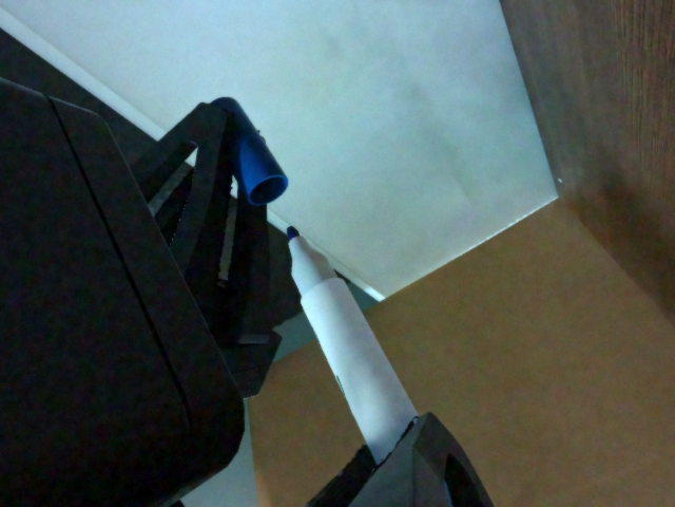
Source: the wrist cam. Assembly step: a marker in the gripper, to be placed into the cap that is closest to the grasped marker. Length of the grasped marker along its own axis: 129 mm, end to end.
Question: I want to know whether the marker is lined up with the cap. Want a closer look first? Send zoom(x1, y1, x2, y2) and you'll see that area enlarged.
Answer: zoom(210, 120, 400, 310)
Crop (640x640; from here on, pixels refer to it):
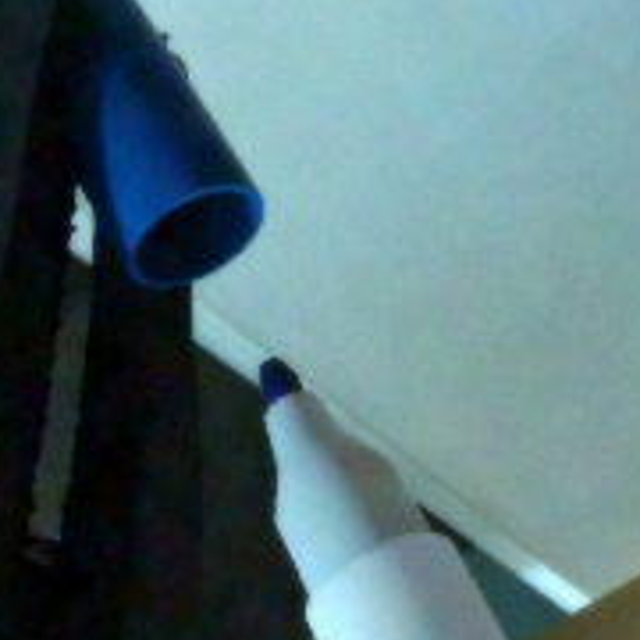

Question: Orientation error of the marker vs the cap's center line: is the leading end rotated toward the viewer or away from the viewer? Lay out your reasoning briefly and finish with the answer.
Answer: If it were straight, the marker would be seen about 64° from end-on
It's seen about 57° from end-on
Its rear end leans 64 - 57 = 7° toward the viewer, so its leading end points away from the viewer
=> Away

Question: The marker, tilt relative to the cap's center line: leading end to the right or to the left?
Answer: Right

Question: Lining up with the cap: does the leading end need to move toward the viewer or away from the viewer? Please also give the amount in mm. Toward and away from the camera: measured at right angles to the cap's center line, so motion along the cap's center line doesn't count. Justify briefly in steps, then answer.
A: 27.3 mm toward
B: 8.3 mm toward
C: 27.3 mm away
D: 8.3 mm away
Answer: Leading end at (267, 360), cap at (197, 237)
Gap along the axis ≈ 11.5 mm
Pushed straight in, it lands at (216, 275)
Its miss has a component of 41.9 px away from the viewer
Scale that way ≈ 5.03 px/mm
Offset = 41.9 / 5.03 = 8.3 mm
=> B

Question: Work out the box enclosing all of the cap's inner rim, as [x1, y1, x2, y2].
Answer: [134, 190, 257, 282]

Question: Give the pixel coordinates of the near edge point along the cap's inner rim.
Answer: (178, 205)

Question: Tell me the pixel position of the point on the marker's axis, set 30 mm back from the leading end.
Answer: (390, 602)

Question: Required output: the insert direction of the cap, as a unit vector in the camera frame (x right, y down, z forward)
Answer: [-0.50, -0.80, 0.34]

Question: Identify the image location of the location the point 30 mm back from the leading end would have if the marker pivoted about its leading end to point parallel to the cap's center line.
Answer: (413, 606)

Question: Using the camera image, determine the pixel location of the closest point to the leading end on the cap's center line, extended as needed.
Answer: (250, 327)
